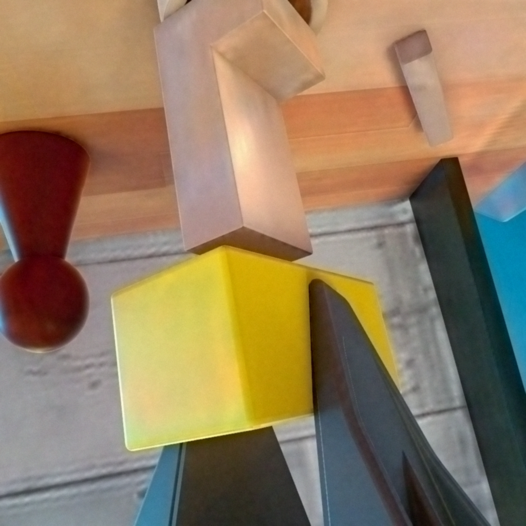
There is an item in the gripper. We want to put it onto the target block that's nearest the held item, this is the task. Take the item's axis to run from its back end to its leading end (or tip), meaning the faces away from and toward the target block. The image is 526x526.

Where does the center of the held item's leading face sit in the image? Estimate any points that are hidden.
(261, 286)

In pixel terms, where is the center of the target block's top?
(255, 253)

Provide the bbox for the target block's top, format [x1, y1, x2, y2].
[183, 226, 317, 273]

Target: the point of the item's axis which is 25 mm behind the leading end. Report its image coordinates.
(283, 403)

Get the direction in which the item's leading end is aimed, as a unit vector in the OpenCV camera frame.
[-0.18, -0.94, 0.29]

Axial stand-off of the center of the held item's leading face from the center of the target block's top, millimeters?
7 mm

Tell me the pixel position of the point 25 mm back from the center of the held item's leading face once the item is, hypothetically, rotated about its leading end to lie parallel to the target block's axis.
(282, 403)

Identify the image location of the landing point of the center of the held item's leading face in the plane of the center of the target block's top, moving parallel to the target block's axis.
(255, 255)

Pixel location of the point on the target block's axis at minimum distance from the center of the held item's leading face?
(261, 284)

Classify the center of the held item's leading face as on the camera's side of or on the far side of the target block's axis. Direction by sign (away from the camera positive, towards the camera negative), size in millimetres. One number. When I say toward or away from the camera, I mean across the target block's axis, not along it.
+2

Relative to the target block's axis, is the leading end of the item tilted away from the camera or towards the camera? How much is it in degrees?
towards, 0.7 degrees

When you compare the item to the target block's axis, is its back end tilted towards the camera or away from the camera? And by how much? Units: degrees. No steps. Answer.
away, 0.7 degrees

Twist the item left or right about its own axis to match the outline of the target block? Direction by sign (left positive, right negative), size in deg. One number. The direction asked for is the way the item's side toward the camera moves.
-2.4

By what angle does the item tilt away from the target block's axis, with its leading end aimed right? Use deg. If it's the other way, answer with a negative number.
-0.3

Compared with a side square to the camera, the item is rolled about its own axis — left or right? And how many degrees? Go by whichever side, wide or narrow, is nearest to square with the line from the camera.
left, 33.4 degrees
